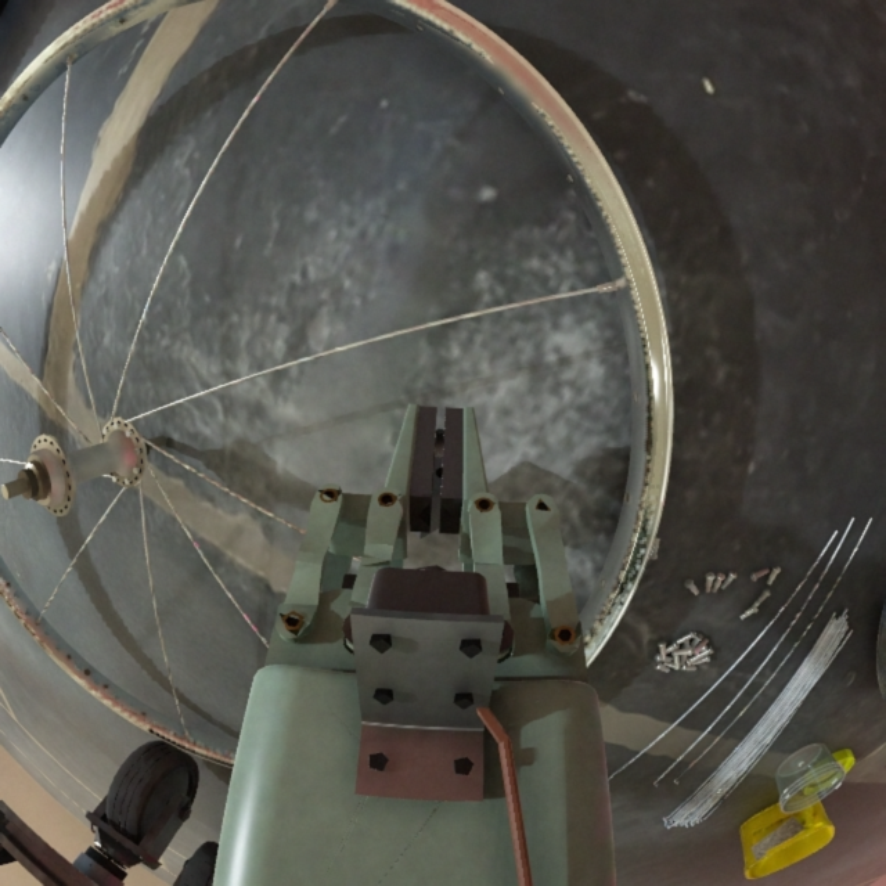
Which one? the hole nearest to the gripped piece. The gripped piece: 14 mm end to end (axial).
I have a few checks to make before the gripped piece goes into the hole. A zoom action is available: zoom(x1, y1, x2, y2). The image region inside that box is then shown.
zoom(370, 380, 510, 520)
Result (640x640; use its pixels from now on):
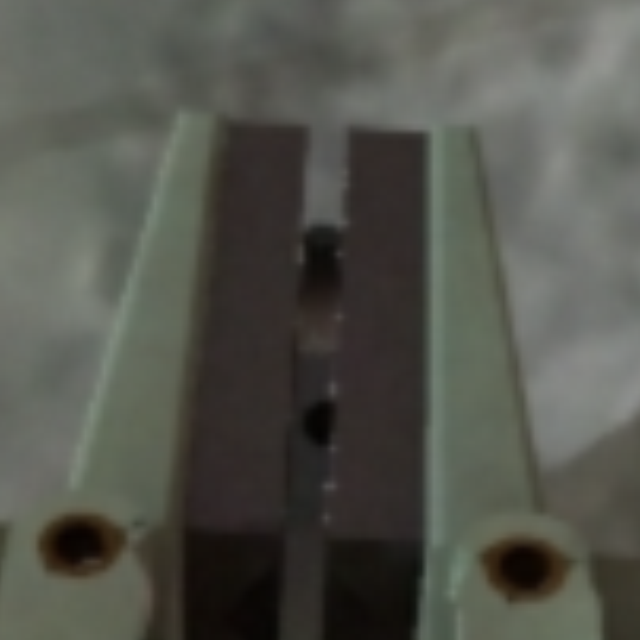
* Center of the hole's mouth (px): [335, 424]
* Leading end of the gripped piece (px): [316, 338]
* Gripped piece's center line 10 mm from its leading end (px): [321, 262]
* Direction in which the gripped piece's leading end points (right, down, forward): [-0.05, 0.76, 0.65]
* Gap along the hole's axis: 8 mm
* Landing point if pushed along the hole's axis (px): [311, 394]
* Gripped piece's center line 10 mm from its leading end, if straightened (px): [323, 263]
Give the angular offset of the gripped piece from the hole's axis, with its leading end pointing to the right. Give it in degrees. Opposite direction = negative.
1
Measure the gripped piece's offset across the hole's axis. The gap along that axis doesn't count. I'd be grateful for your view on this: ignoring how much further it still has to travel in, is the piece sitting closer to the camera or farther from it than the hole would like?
farther
